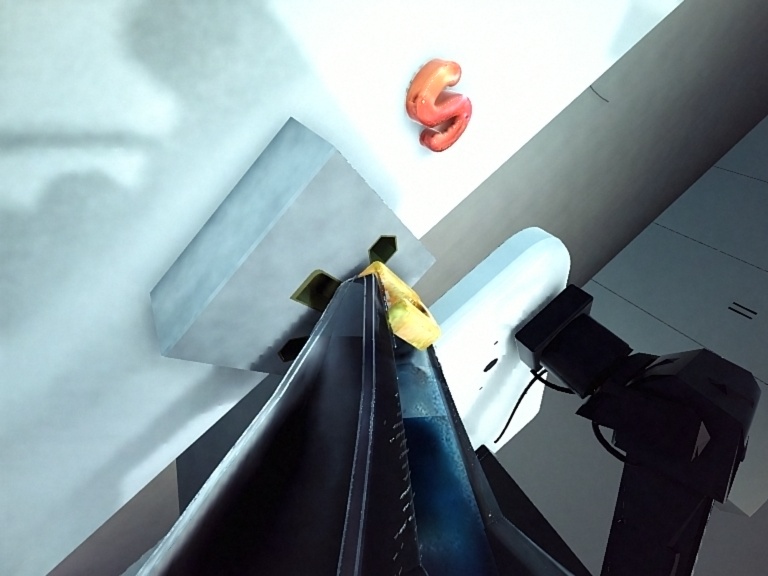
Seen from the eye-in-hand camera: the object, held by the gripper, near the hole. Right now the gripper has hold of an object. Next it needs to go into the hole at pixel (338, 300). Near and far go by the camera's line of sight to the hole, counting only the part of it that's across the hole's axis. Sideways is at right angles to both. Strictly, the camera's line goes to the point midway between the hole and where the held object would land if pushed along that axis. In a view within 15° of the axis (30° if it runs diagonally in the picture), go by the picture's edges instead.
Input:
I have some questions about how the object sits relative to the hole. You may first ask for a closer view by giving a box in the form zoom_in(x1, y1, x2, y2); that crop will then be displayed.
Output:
zoom_in(260, 180, 510, 430)
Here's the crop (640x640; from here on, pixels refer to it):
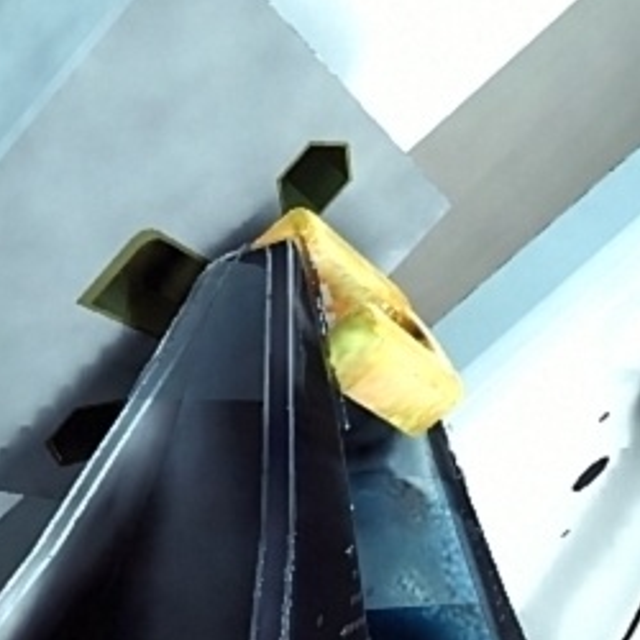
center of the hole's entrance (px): (200, 309)
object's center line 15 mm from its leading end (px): (388, 355)
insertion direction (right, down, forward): [-0.55, -0.58, 0.60]
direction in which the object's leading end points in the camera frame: [-0.41, -0.64, 0.65]
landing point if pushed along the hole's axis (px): (296, 231)
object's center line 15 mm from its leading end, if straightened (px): (408, 346)
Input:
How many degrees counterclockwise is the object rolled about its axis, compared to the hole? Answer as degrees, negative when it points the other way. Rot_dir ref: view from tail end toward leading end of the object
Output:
-1
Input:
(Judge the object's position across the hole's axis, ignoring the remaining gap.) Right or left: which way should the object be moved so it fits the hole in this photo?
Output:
left
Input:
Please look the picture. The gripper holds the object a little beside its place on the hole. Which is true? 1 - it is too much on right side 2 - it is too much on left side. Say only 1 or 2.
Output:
1
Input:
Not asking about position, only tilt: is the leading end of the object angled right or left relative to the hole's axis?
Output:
right
